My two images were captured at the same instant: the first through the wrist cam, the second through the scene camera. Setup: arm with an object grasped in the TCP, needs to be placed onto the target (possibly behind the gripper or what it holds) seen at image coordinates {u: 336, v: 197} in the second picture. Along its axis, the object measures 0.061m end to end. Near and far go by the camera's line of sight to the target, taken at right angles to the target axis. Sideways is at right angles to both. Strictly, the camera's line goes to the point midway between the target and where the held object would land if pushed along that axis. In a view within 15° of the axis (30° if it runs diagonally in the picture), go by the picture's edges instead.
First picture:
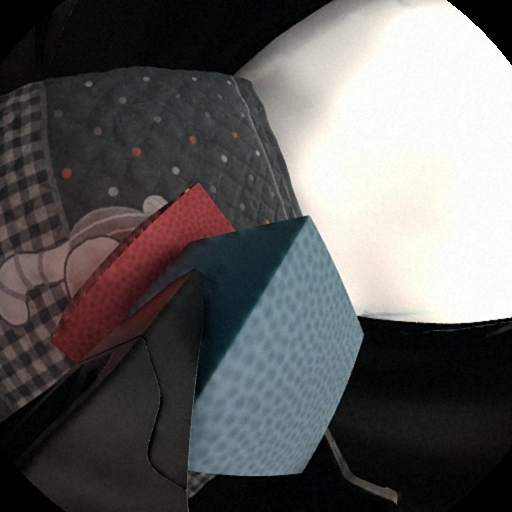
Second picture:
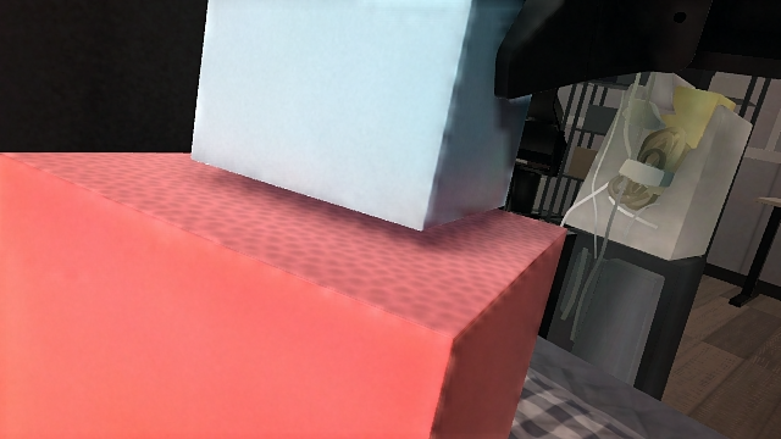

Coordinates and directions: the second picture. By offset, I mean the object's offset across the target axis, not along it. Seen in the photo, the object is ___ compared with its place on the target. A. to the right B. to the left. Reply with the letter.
A
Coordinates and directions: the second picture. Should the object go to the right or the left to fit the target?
It should go to the left.
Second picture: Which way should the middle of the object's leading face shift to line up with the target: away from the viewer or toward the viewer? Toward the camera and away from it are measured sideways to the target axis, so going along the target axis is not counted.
toward
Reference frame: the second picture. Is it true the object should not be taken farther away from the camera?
Yes
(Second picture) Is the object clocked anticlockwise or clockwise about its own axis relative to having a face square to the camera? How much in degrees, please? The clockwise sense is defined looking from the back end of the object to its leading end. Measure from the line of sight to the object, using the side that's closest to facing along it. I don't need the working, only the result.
clockwise, 28.8°
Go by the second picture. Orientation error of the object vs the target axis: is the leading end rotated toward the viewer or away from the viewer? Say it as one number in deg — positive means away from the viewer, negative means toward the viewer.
-0.9
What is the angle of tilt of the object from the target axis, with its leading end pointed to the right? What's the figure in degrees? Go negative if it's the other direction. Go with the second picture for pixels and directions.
-0.2
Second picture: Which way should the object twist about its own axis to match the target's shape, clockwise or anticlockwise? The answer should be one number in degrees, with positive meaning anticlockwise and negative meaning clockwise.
+0.3
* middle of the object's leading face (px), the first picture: (193, 334)
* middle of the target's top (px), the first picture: (203, 324)
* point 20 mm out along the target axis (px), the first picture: (228, 332)
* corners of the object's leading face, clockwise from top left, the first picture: (189, 240), (259, 318), (202, 408), (100, 348)
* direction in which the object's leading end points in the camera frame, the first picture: [-0.70, 0.06, 0.71]
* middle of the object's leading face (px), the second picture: (364, 186)
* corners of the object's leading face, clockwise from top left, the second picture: (189, 160), (334, 160), (505, 206), (421, 233)
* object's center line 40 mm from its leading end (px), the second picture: (395, 23)
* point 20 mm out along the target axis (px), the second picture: (350, 116)
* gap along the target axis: 3.3 mm
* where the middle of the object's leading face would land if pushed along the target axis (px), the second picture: (362, 198)
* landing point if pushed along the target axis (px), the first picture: (190, 332)
